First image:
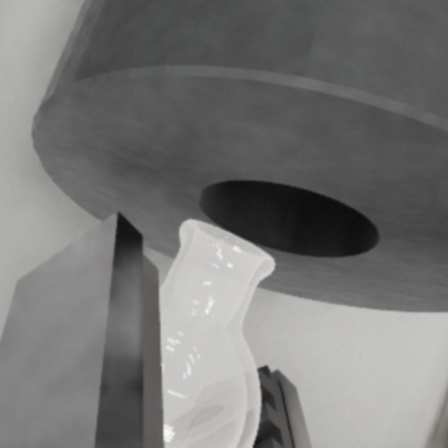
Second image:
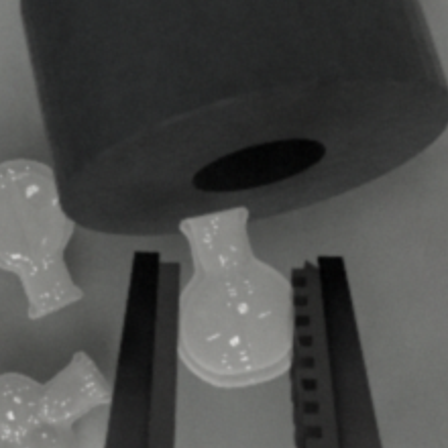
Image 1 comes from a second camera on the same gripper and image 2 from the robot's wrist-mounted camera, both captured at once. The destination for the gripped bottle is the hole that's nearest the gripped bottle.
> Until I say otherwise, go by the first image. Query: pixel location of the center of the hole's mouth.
(286, 222)
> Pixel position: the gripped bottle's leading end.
(230, 238)
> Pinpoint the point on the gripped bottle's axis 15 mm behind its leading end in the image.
(165, 386)
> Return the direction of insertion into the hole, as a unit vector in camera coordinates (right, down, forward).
[0.25, -0.85, 0.47]
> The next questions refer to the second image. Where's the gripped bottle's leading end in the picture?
(212, 213)
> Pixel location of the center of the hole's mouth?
(259, 166)
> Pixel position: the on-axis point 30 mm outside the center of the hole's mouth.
(314, 370)
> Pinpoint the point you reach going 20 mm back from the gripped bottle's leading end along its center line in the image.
(244, 353)
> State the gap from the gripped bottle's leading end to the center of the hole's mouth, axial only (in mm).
5.6 mm
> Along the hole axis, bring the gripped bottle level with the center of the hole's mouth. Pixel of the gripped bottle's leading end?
(203, 176)
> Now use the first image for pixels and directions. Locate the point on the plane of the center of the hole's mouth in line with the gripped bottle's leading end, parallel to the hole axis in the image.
(243, 187)
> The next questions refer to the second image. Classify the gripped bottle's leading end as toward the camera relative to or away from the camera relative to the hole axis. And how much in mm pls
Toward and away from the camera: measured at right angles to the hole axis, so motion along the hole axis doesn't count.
toward, 2.2 mm
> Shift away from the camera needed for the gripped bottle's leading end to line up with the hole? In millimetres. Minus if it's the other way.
2.2
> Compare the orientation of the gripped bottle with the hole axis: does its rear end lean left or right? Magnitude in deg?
left, 1 degree
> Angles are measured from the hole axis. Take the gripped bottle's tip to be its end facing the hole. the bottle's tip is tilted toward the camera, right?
yes
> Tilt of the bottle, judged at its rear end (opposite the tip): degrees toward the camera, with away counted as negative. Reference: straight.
-15°
